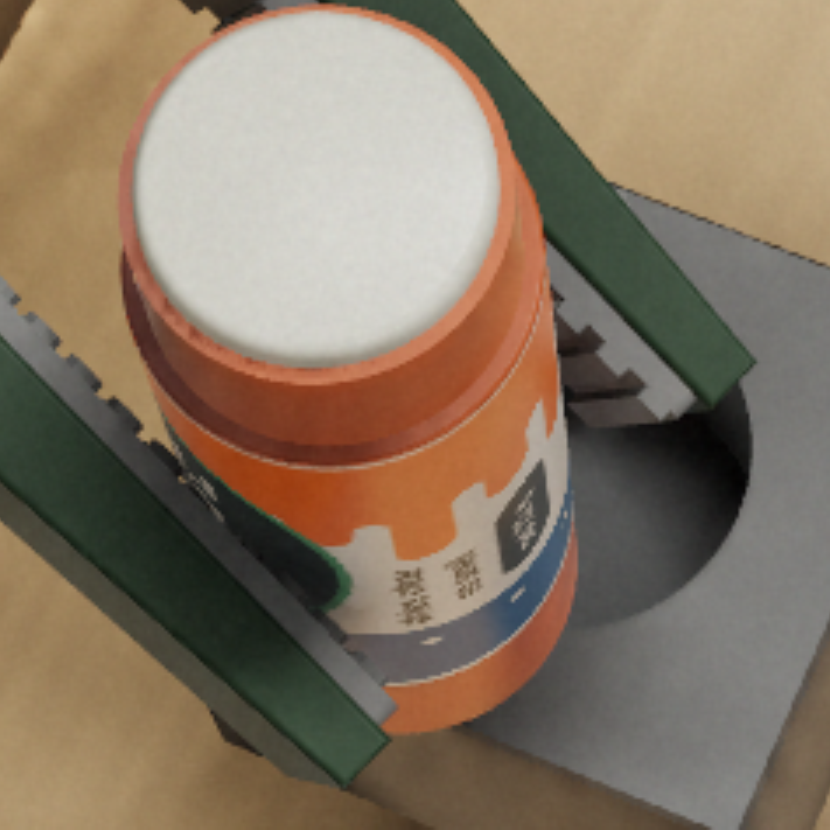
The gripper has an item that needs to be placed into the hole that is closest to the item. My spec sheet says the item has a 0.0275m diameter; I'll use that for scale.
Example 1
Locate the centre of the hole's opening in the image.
(562, 448)
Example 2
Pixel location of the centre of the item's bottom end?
(403, 563)
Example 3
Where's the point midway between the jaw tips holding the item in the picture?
(486, 540)
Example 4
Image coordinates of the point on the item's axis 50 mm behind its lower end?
(360, 383)
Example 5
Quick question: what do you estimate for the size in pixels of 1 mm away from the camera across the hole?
11.7
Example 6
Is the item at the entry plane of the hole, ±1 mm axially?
No
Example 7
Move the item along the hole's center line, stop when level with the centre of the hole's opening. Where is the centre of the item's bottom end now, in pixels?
(420, 617)
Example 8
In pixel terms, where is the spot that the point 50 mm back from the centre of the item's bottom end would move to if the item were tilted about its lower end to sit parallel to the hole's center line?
(333, 345)
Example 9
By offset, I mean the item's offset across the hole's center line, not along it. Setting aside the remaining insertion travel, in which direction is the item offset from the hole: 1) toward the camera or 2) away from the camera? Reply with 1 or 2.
1
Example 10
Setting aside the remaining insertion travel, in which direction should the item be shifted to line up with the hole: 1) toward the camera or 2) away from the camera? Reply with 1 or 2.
2
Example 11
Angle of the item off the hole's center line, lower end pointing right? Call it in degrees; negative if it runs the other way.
-1
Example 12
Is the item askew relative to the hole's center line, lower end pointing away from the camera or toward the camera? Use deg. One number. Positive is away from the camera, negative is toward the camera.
4
